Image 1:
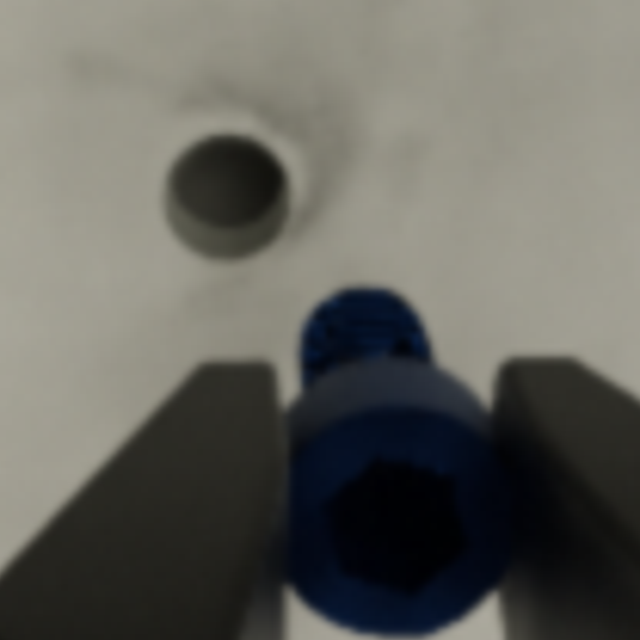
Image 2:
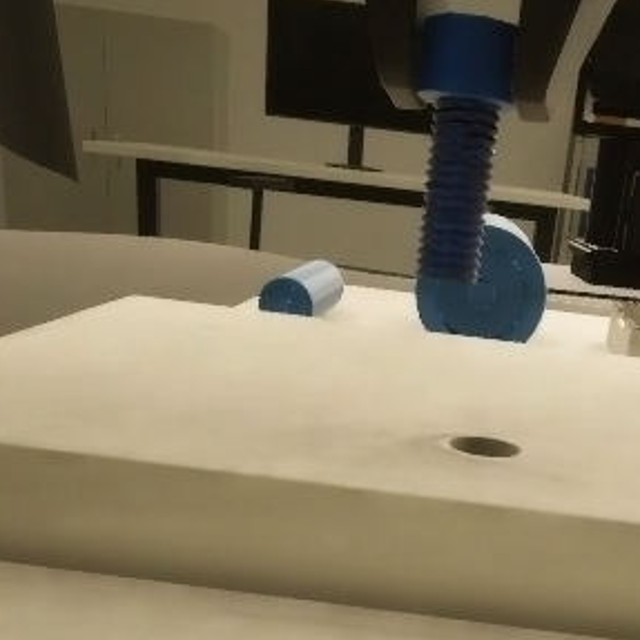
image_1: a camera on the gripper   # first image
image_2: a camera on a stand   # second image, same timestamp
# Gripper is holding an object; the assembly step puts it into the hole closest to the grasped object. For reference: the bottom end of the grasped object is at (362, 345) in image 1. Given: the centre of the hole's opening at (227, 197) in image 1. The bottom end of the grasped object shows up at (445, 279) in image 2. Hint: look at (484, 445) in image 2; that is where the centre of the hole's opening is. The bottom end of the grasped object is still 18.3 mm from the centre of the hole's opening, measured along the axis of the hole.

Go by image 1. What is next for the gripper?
Tilt the object's back end 6° toward the top of the picture, pivoting on its leading end. Shift the object 8.5 mm to the left and 6.7 mm toward the top of the picture. Then guide it straight in.
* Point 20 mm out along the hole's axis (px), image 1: (227, 245)
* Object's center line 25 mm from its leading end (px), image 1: (391, 502)
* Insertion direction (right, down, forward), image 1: [-0.02, -0.14, 0.99]
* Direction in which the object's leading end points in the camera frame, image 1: [-0.02, -0.24, 0.97]
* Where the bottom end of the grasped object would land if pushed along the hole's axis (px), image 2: (431, 423)
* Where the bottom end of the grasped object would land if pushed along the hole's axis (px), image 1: (345, 289)

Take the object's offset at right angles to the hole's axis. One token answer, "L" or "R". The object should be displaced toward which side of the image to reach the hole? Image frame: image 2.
R

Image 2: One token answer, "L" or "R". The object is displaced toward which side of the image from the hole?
L
